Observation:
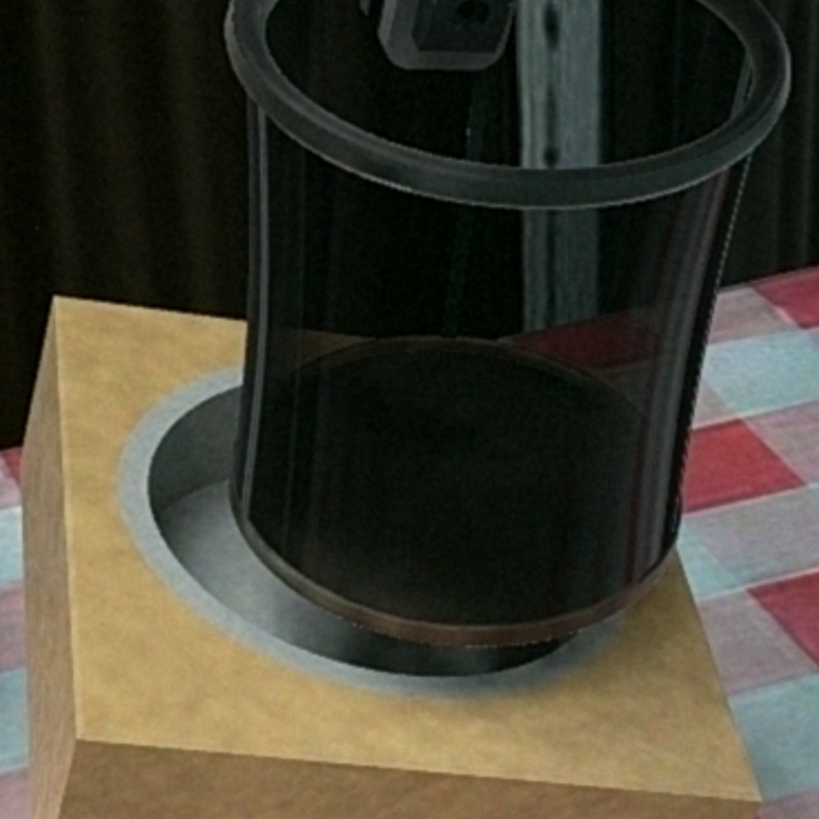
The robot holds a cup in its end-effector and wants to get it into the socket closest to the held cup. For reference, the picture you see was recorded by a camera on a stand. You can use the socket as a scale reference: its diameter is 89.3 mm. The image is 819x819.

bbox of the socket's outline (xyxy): [148, 377, 599, 676]

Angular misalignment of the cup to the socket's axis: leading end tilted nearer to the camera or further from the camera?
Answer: further

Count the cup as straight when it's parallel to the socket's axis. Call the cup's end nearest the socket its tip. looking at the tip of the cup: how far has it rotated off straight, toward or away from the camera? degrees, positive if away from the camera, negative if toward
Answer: +5.2°
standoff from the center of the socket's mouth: 15.2 mm
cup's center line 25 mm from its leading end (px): (467, 383)

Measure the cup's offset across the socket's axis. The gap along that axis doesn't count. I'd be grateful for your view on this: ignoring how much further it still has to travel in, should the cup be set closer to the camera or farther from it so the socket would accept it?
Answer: farther

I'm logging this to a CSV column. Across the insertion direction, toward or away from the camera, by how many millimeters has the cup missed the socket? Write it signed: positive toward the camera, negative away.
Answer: 5.1
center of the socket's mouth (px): (377, 517)
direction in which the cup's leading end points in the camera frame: [-0.07, 0.76, 0.65]
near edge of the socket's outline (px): (328, 659)

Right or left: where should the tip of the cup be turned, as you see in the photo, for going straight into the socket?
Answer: left

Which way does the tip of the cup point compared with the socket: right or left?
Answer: Right
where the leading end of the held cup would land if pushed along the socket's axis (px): (434, 552)
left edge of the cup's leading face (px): (233, 446)
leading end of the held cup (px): (455, 489)
